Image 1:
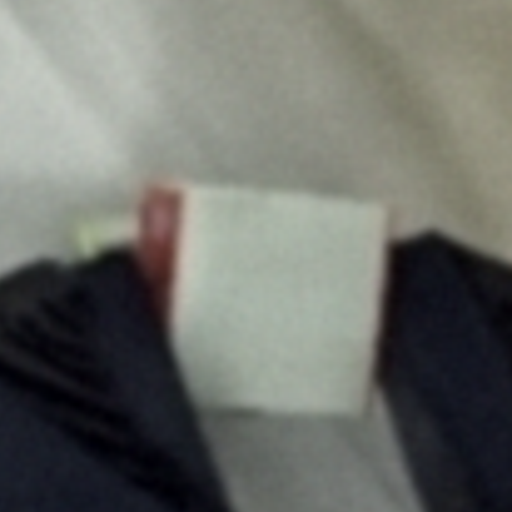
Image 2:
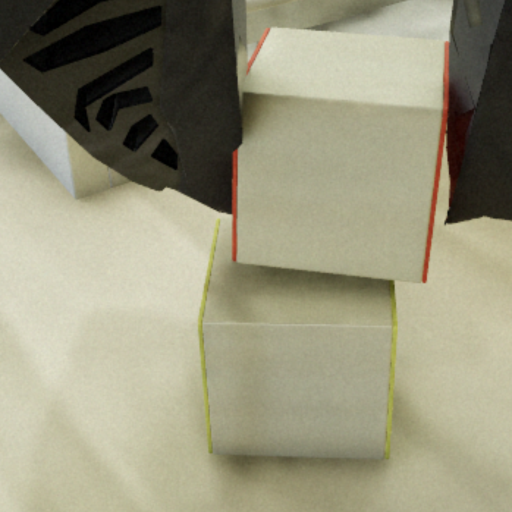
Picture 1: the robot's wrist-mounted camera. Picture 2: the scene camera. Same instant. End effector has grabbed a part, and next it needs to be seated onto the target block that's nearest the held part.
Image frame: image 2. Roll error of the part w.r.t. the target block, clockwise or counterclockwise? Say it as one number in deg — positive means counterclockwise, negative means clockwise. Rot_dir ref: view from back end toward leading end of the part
-6
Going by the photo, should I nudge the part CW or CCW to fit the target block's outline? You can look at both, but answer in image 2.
Nudge it 6° CCW.
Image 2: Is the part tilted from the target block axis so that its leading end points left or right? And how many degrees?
left, 3°
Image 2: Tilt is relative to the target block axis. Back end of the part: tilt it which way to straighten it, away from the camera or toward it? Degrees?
Toward the camera, 4°
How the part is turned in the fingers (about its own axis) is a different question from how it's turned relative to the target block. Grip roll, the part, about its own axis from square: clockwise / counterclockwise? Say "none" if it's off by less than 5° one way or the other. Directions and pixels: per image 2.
clockwise
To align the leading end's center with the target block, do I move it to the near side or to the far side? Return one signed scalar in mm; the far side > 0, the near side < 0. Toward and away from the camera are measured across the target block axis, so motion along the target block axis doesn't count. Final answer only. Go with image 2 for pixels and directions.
-7.5
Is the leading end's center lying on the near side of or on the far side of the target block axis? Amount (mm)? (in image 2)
far side, 7.5 mm
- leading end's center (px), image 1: (230, 283)
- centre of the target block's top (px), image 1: (188, 328)
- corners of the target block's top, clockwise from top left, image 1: (91, 238), (284, 234), (281, 414), (92, 421)
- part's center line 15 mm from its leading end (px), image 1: (253, 294)
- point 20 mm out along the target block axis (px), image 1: (210, 357)
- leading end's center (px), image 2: (337, 227)
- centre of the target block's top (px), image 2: (299, 266)
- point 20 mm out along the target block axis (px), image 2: (298, 160)
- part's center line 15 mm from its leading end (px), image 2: (342, 146)
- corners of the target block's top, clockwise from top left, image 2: (215, 216), (389, 218), (398, 326), (196, 322)
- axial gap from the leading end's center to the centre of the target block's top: 2.6 mm
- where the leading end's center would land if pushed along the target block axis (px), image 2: (336, 240)
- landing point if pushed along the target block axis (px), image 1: (227, 280)
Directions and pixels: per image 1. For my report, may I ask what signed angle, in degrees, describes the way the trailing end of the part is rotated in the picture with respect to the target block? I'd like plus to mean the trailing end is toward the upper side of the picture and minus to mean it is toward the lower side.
+4°
